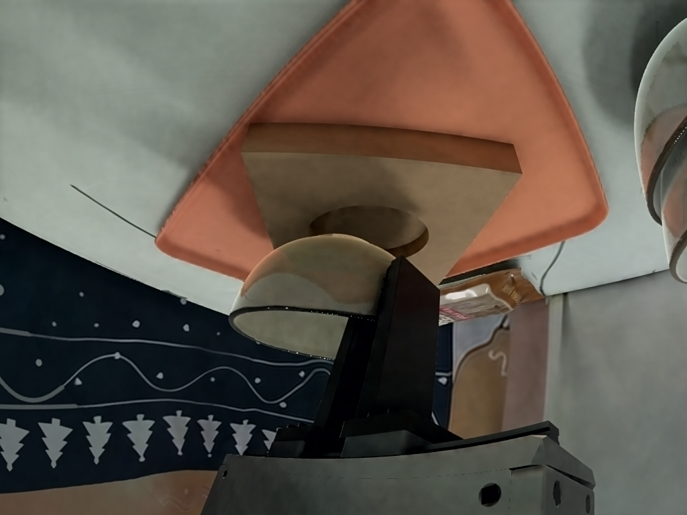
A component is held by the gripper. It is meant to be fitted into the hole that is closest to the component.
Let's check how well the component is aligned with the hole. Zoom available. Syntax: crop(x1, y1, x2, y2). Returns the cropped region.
crop(220, 120, 500, 400)
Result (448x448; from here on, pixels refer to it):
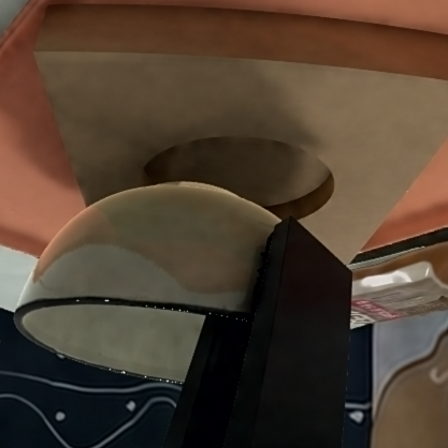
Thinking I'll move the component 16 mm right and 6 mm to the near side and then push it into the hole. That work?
No. Swing the component's rear end 4° right and 3° to the far side, pivoting on its leading end. Then make that move, and slide it straight in.
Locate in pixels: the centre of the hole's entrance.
(236, 189)
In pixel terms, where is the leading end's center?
(194, 211)
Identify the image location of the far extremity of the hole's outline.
(232, 228)
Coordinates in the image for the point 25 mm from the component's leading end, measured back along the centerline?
(186, 270)
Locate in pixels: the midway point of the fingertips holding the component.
(288, 265)
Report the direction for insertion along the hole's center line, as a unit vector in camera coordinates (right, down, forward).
[0.05, -0.91, 0.41]
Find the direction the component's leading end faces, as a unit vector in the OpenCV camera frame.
[0.11, -0.89, 0.45]
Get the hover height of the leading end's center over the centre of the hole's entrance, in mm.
7 mm
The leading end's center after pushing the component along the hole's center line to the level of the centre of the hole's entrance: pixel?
(195, 194)
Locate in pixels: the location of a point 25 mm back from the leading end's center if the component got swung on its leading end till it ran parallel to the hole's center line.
(190, 272)
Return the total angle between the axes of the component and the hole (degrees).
4°
